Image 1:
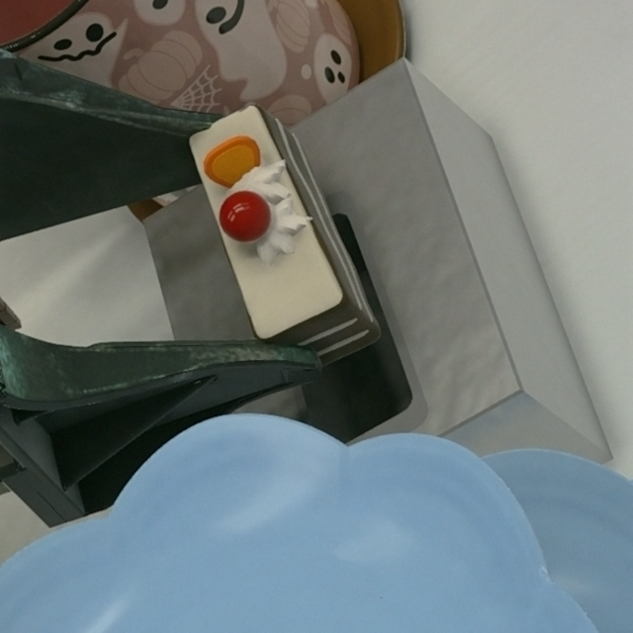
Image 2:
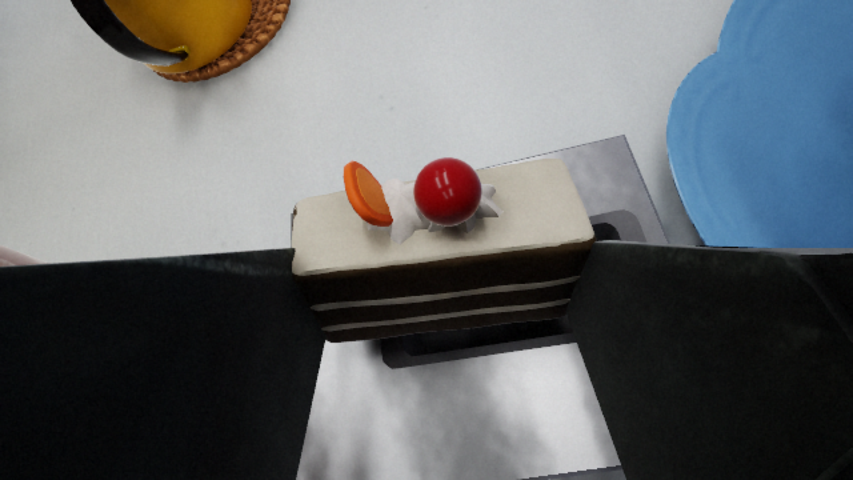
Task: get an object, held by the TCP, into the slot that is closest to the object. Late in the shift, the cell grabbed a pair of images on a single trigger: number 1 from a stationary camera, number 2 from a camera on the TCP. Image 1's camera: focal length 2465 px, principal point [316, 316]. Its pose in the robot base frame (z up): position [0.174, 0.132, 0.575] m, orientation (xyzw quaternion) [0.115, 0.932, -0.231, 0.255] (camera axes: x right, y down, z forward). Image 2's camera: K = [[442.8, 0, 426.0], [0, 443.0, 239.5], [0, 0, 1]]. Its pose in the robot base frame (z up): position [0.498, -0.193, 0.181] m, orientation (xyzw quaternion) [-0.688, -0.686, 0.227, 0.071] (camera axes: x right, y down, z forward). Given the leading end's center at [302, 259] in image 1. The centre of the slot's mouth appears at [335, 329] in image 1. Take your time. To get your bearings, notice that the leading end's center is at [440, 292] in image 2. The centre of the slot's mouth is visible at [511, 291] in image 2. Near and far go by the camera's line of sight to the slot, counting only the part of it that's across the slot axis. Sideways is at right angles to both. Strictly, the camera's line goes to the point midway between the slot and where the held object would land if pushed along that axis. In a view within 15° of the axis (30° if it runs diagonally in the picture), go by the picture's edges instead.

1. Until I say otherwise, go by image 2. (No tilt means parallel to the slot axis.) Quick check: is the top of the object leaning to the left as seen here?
No.

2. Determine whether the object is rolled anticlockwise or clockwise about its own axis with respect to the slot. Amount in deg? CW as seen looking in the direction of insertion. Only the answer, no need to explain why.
0.3° anticlockwise

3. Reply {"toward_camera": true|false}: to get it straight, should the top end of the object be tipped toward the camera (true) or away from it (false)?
{"toward_camera": true}

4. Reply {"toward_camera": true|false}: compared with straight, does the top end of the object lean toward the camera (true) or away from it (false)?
{"toward_camera": false}
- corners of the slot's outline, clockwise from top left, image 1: [261, 258], [350, 204], [415, 404], [321, 458]
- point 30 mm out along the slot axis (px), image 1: [276, 288]
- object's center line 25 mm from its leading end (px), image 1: [272, 229]
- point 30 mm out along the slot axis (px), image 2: [505, 252]
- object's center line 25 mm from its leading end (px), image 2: [437, 240]
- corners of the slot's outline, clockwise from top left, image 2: [393, 267], [613, 220], [650, 319], [404, 363]
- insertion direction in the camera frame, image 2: [0.22, 0.41, 0.89]
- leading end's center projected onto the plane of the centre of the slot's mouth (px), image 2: [446, 301]
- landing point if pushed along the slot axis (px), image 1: [320, 272]
